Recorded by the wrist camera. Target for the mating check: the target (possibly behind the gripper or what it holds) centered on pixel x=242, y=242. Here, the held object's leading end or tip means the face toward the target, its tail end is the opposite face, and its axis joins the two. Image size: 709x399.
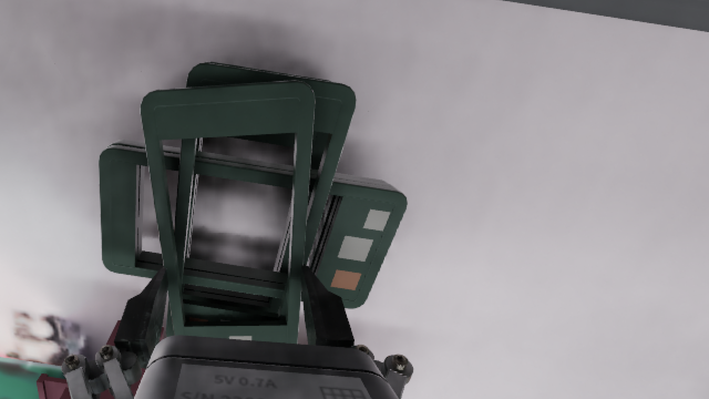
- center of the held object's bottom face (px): (232, 251)
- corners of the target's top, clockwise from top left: (186, 58), (363, 86), (278, 360), (164, 343)
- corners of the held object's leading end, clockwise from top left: (140, 90), (314, 78), (294, 359), (180, 360)
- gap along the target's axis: 1 mm
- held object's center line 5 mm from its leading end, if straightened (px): (232, 255)
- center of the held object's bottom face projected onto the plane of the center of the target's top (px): (232, 250)
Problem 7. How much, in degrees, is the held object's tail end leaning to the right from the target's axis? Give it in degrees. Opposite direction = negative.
1
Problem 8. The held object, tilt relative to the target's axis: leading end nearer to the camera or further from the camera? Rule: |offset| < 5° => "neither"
neither
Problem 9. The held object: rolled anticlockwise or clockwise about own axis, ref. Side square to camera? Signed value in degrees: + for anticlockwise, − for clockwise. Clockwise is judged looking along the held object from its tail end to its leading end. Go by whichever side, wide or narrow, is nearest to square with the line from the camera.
3
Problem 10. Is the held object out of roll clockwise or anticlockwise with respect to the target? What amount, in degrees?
anticlockwise, 11°
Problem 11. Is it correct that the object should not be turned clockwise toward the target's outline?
No
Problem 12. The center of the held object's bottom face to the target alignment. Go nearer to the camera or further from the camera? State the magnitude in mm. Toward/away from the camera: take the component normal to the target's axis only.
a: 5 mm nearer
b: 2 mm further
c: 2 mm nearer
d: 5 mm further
a
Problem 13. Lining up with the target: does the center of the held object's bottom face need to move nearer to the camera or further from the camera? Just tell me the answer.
nearer
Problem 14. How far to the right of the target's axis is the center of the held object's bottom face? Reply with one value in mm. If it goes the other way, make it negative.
-5
